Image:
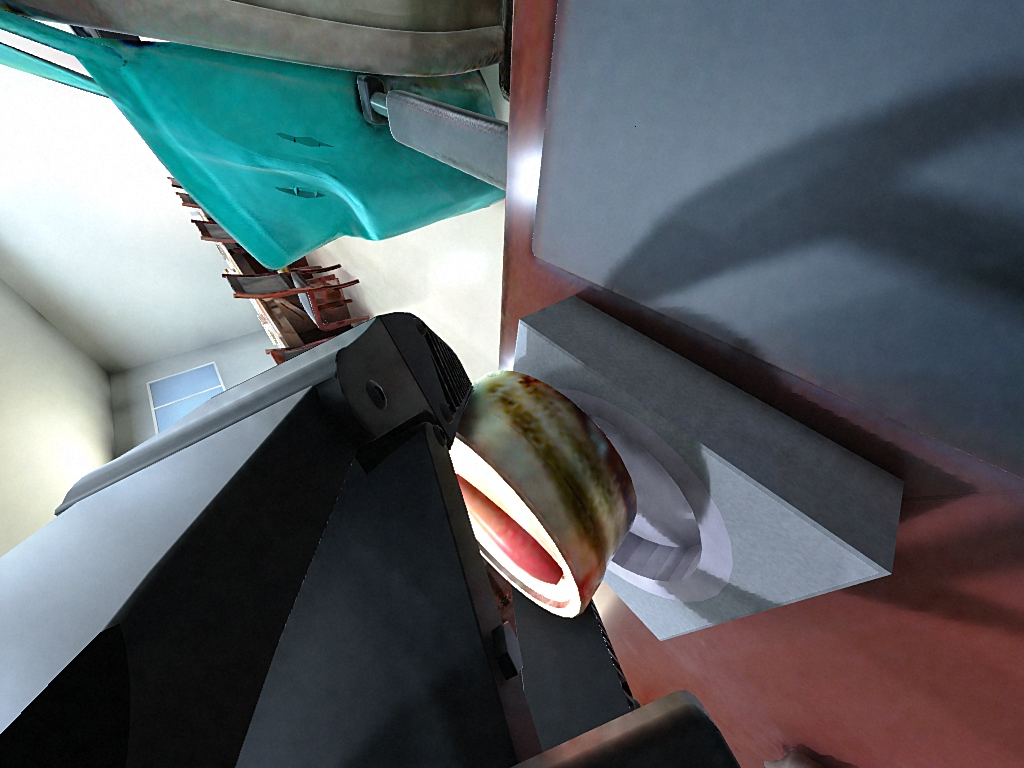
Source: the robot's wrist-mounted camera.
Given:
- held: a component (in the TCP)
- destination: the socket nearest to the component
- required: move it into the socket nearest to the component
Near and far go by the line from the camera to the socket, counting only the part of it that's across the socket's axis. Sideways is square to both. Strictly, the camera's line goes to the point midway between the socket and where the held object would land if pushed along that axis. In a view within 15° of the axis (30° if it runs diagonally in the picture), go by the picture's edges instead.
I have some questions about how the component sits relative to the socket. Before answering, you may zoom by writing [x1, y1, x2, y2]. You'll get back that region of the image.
[370, 260, 850, 740]
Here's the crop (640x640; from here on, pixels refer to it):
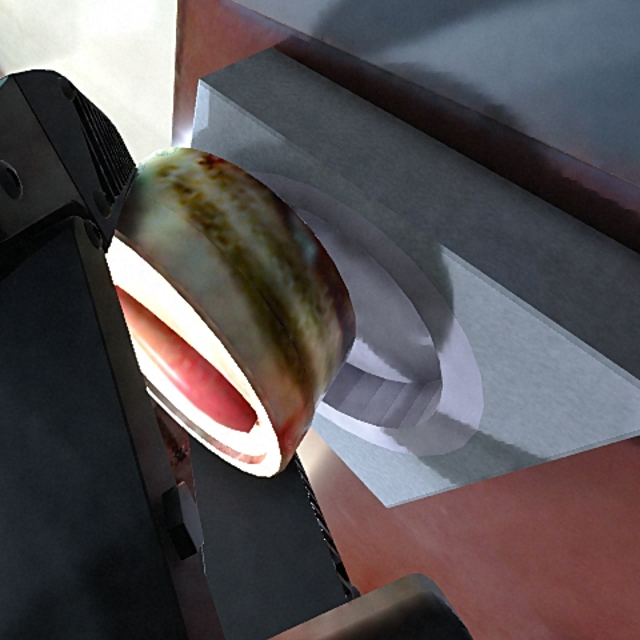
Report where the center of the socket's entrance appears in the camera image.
[301, 311]
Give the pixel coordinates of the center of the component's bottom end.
[228, 261]
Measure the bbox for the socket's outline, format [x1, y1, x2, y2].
[210, 197, 441, 428]
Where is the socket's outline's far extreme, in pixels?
[255, 342]
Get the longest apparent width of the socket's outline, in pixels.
293 px
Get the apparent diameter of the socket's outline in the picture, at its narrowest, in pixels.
143 px
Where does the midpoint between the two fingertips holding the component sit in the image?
[164, 279]
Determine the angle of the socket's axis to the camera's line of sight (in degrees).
58°
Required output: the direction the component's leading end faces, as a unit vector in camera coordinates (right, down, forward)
[0.67, -0.50, 0.55]
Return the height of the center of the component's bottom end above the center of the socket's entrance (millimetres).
12.2 mm
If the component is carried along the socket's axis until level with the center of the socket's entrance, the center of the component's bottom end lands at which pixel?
[255, 239]
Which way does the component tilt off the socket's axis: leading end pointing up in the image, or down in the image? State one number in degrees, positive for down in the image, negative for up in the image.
-6
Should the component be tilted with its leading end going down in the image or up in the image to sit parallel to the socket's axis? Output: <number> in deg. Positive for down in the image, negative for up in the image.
6
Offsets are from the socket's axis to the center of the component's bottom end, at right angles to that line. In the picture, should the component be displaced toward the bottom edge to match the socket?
Yes
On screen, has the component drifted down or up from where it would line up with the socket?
Up
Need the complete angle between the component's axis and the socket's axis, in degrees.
6°
